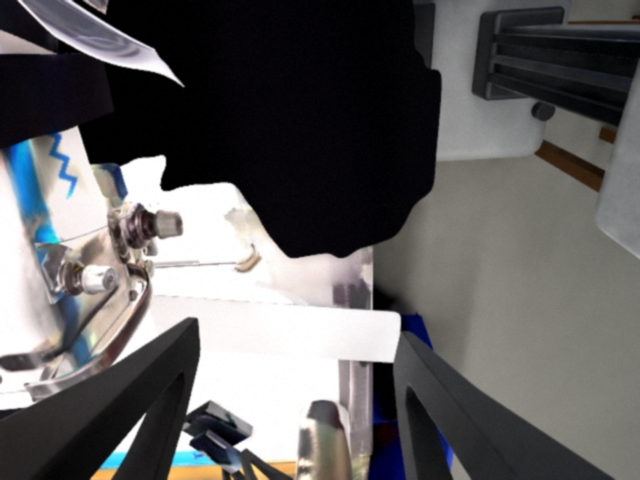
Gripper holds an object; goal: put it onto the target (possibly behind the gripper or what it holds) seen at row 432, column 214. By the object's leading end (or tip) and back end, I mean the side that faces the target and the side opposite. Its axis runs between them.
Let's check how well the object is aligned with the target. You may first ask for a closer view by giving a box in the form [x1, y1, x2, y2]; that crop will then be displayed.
[140, 300, 320, 480]
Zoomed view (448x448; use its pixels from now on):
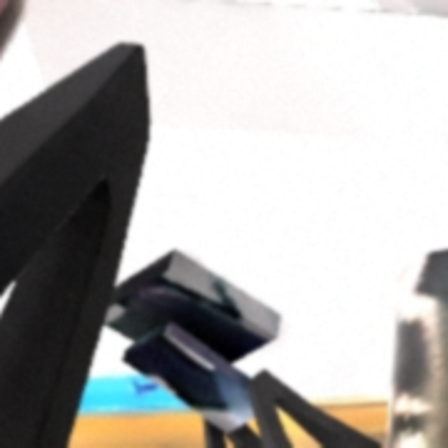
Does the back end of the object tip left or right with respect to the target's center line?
Left
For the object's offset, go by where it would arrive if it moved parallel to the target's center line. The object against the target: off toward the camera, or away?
away
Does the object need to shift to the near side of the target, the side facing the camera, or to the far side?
near
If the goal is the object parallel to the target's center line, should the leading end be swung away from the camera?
No
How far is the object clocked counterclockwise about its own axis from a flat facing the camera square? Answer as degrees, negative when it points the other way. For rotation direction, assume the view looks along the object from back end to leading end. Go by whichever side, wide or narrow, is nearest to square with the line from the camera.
-28
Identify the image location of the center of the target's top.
[185, 329]
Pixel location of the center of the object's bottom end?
[201, 371]
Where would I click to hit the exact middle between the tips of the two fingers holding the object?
[232, 389]
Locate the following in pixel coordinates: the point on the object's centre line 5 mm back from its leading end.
[198, 379]
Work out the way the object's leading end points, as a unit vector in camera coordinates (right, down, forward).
[0.06, -0.41, 0.91]
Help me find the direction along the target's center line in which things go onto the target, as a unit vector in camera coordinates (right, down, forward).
[0.00, -0.48, 0.88]
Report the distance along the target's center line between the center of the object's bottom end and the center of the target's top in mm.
16.7 mm
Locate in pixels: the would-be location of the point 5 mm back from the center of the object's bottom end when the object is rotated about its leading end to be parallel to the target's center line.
[199, 380]
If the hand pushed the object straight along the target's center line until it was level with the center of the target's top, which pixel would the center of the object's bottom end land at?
[208, 341]
